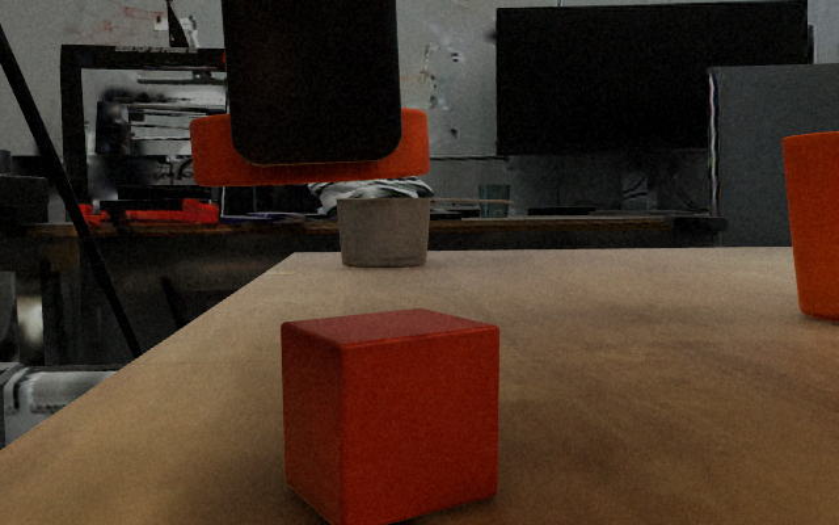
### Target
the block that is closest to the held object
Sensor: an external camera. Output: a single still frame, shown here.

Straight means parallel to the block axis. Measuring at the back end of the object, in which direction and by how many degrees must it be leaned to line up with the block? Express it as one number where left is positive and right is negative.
-2.5°
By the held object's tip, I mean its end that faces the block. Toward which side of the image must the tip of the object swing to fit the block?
Left
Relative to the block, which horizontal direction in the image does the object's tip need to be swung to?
Left
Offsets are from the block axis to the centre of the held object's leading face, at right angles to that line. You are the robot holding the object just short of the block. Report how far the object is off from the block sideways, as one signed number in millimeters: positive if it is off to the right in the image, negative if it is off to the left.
-12.2 mm
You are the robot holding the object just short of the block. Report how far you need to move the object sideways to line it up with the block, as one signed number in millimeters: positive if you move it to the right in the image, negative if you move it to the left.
+12.2 mm
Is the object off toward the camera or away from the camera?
toward the camera
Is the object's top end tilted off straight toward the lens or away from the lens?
Toward the lens, 3.3 degrees.
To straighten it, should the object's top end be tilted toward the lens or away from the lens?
Away from the lens, 3.3 degrees.
